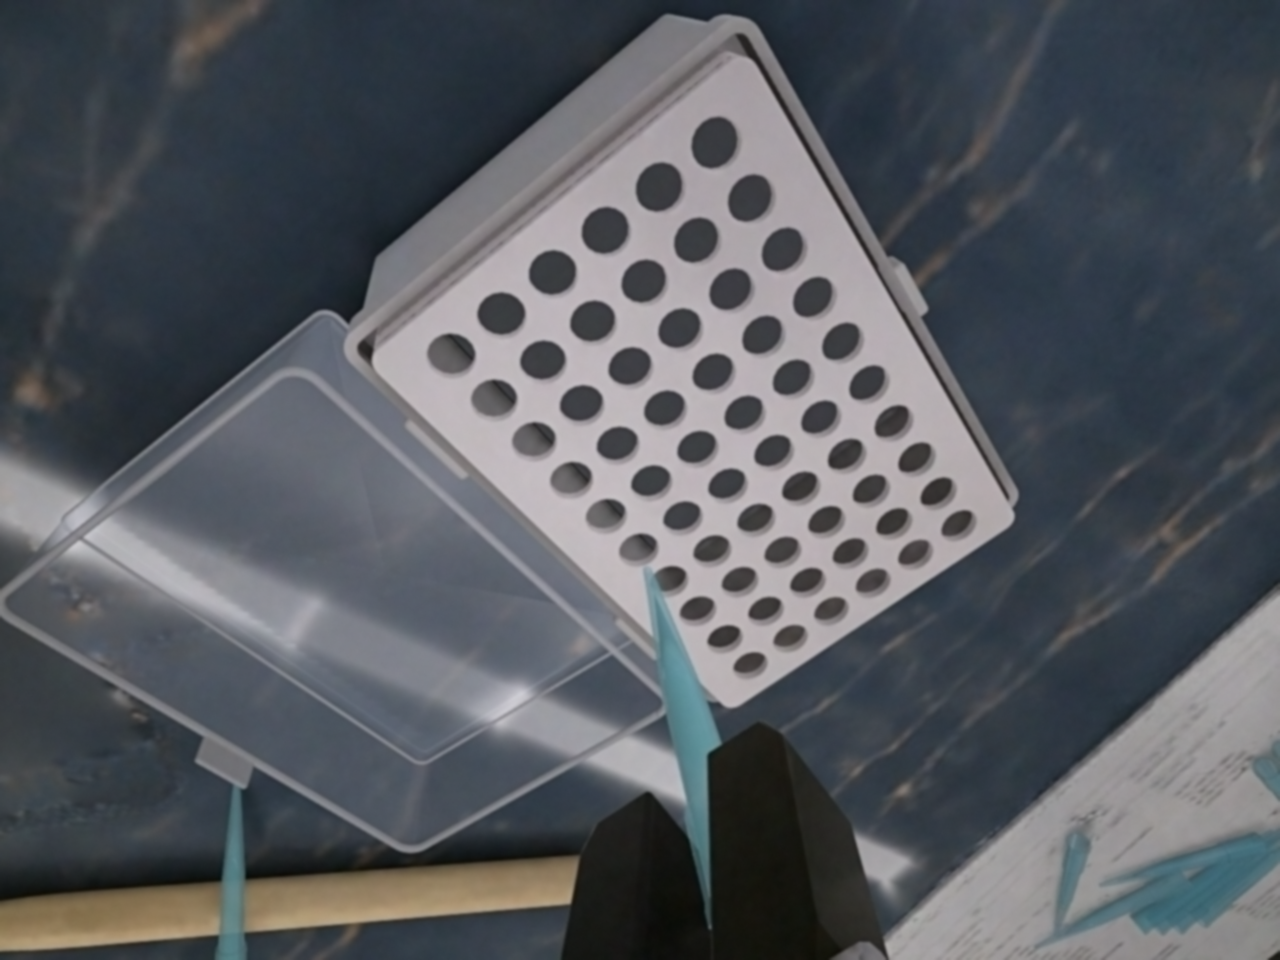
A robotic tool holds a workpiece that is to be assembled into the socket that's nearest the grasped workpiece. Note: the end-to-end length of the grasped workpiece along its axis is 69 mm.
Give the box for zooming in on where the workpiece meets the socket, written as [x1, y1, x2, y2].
[550, 490, 780, 720]
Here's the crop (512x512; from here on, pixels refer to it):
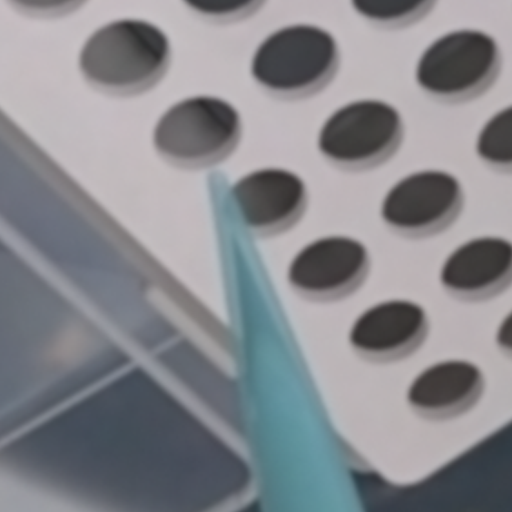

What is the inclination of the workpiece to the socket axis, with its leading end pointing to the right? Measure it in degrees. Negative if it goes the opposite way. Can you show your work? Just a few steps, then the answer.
Leading end at (216, 176)
30 mm back along its center line: (290, 433)
If it were straight, that would be at (301, 432)
The difference has a component of 11.2 px to the left
At about 14.47 px/mm, that's 11.2 / 14.47 = 0.8 mm
Its rear end leans asin(0.8 / 30) = 2° that way, so its leading end points to the right
Answer: 2

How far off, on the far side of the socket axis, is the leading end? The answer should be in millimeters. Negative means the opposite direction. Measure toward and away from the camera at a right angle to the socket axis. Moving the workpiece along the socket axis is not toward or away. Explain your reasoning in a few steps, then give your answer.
Leading end at (216, 176), socket at (198, 134)
Gap along the axis ≈ 8.6 mm
Pushed straight in, it lands at (196, 117)
Its miss has a component of 16.8 px nearer to the camera
Scale that way ≈ 9.33 px/mm
Offset = 16.8 / 9.33 = 1.8 mm
Answer: -1.8
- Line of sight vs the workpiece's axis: 38 degrees
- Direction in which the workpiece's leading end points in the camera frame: [-0.16, -0.51, 0.85]
